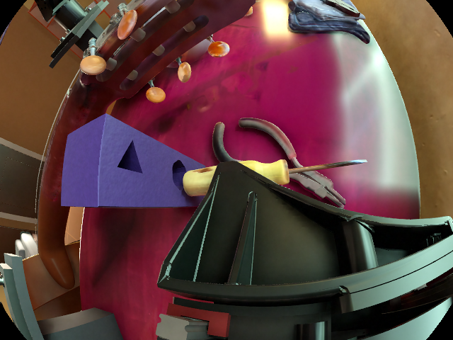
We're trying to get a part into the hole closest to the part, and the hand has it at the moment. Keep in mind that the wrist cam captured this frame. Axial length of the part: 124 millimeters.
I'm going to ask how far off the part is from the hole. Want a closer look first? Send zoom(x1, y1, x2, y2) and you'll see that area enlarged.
zoom(140, 100, 280, 240)
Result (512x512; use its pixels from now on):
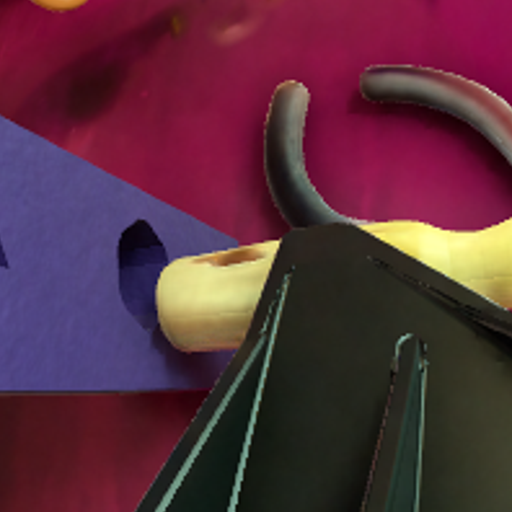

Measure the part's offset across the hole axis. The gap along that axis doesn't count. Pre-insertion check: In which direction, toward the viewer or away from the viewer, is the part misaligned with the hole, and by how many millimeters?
Away from the viewer, 3.8 mm

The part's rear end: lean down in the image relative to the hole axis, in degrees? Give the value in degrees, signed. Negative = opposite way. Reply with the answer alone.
0

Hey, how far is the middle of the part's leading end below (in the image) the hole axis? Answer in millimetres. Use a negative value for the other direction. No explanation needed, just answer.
6.6

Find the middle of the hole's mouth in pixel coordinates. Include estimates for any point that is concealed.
[145, 274]

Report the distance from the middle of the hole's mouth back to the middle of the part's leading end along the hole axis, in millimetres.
3.4 mm

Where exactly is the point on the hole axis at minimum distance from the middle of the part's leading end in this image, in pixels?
[161, 272]

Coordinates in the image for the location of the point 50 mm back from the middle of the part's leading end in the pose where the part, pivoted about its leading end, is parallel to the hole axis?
[441, 276]

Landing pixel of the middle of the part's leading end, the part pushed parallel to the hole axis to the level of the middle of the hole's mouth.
[159, 308]
